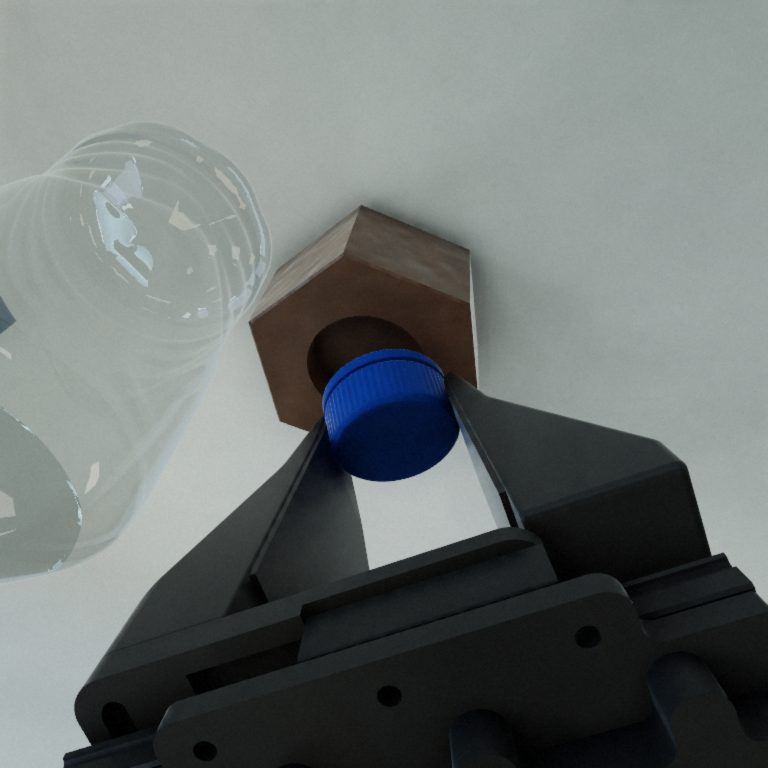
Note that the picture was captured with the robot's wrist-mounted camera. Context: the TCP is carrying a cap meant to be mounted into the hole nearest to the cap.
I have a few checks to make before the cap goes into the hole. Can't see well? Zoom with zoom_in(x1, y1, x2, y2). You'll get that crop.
zoom_in(250, 270, 560, 580)
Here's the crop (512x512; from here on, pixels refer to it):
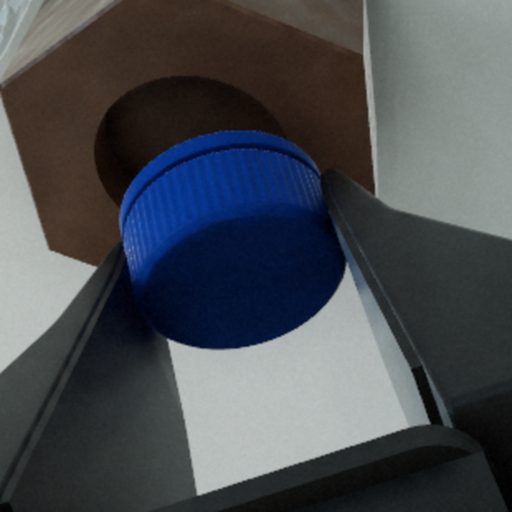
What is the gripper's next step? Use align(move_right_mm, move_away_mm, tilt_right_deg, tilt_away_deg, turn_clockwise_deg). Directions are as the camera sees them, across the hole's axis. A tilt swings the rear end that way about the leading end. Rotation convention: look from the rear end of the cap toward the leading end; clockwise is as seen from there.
align(-5.8, 2.0, -18, -6, 0)
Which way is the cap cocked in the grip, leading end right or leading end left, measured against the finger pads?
left
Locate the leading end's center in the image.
(222, 208)
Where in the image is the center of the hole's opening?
(192, 162)
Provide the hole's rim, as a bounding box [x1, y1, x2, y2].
[94, 76, 291, 240]
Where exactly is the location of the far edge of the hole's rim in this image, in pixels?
(178, 238)
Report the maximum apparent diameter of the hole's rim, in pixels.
199
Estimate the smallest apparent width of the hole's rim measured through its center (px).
162
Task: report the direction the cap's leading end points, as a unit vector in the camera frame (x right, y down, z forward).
[-0.19, -0.69, 0.70]
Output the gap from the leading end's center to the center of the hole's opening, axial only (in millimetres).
12.7
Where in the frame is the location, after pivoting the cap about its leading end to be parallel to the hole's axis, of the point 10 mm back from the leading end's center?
(214, 251)
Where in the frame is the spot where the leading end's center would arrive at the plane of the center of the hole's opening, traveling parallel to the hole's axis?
(230, 159)
